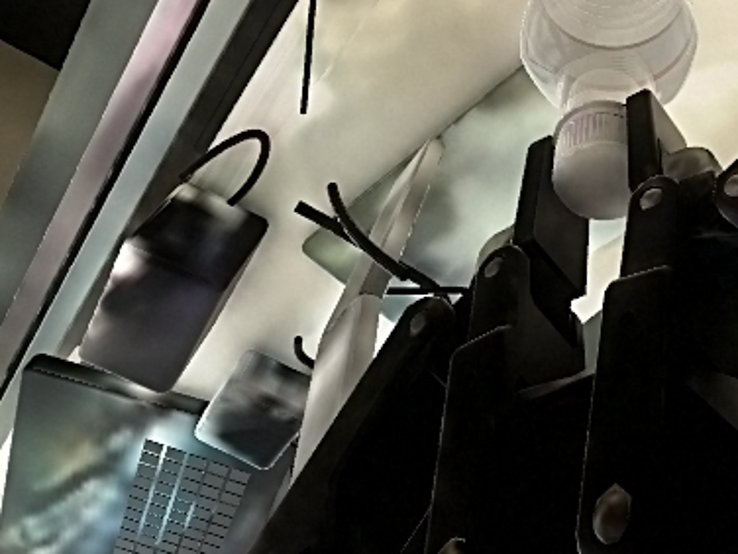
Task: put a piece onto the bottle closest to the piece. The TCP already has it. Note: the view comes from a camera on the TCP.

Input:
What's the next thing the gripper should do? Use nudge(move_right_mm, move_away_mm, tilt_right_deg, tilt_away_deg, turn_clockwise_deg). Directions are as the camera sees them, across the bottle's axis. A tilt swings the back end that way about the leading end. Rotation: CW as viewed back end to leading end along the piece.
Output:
nudge(-0.2, 3.7, -1, 0, 0)
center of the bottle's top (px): [603, 127]
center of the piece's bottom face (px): [603, 140]
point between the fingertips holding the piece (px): [606, 140]
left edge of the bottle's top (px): [564, 125]
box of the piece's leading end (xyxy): [553, 98, 655, 180]
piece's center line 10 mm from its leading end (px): [603, 166]
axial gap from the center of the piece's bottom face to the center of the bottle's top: 10.4 mm
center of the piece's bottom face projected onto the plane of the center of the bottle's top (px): [604, 116]
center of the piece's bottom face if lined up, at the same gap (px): [602, 151]
